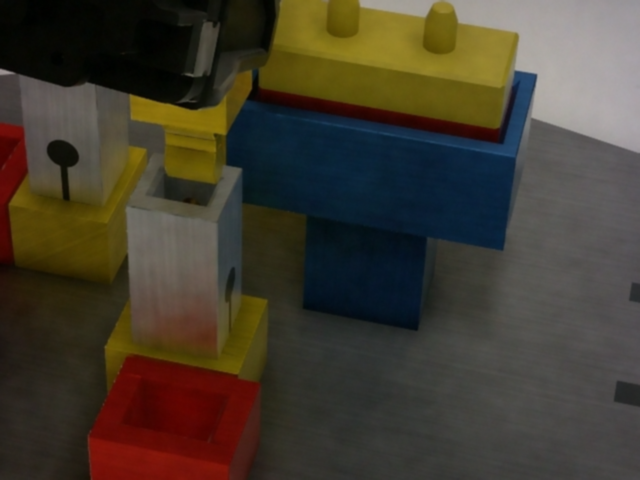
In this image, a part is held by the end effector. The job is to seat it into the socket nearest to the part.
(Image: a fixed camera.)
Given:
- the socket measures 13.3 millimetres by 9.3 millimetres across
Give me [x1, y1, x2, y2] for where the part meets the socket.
[90, 70, 260, 240]
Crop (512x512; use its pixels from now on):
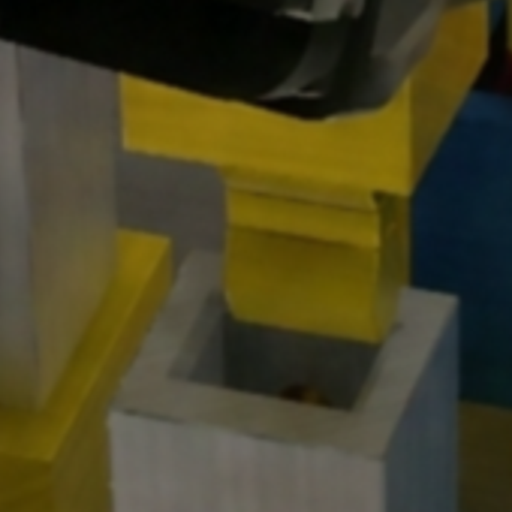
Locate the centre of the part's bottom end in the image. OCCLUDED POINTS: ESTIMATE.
(315, 318)
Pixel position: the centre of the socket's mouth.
(285, 350)
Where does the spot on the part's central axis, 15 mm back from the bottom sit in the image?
(310, 154)
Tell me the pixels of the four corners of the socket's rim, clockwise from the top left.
(216, 293), (395, 326), (355, 408), (173, 374)
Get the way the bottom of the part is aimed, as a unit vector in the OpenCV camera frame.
[-0.02, 0.80, 0.60]
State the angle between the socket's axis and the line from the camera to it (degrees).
51 degrees
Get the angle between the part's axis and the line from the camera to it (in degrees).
55 degrees
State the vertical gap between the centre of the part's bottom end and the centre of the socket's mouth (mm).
3.1 mm
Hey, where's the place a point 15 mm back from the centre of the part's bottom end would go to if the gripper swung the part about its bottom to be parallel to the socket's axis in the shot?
(313, 161)
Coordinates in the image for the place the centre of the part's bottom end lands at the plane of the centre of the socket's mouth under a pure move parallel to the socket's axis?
(315, 350)
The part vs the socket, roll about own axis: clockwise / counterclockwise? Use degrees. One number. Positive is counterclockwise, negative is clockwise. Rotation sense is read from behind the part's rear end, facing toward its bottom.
-1
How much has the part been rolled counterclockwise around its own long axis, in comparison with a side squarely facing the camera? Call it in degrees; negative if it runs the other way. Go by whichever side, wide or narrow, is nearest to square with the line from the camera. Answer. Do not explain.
-19
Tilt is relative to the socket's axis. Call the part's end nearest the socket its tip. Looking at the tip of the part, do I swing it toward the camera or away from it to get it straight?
Away
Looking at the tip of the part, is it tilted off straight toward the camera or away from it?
Toward
